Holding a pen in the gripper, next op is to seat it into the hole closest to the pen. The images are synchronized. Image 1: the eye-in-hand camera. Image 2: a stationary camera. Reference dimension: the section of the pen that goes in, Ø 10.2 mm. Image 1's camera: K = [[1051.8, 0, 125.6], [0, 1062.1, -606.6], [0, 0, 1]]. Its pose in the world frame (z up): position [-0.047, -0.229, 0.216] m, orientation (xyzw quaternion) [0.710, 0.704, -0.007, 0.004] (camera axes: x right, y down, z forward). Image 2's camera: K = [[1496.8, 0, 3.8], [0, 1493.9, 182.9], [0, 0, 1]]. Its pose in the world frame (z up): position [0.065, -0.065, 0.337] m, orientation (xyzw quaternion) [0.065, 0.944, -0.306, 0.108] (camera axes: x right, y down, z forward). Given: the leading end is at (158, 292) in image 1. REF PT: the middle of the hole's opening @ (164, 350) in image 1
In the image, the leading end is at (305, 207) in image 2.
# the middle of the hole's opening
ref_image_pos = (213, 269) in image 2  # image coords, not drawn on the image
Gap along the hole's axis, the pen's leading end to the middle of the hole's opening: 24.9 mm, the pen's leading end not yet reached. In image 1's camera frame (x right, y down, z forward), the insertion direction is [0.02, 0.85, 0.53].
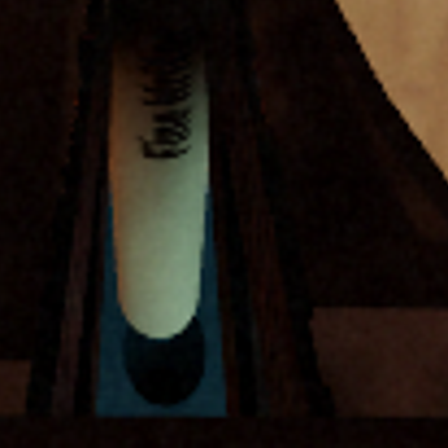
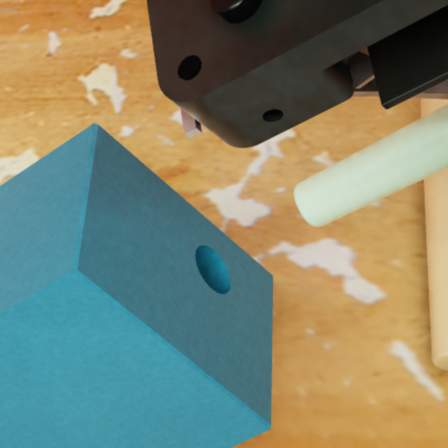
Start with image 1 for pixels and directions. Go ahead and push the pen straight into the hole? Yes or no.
No. Tilt the pen's back end 4.4° nearer to the camera, pivoting on its leading end. Shift the pen 0.0008 m to the right and 0.0020 m further from the camera. Then guide it straight in.
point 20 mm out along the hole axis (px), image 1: (165, 288)
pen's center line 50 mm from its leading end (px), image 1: (159, 29)
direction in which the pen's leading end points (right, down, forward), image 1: [0.01, 0.89, 0.46]
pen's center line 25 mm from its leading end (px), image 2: (420, 150)
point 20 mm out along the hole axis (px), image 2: (292, 225)
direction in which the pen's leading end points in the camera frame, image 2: [-0.74, 0.43, 0.52]
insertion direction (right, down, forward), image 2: [-0.69, 0.46, 0.56]
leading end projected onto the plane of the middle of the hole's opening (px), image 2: (206, 262)
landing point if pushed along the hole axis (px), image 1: (158, 369)
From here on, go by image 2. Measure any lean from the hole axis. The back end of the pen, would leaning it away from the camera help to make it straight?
No
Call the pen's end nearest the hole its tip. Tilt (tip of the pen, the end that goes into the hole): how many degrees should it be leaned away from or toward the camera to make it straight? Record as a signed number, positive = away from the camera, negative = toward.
3.3°
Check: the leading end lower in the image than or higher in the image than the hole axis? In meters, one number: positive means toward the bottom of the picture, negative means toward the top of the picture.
-0.0019
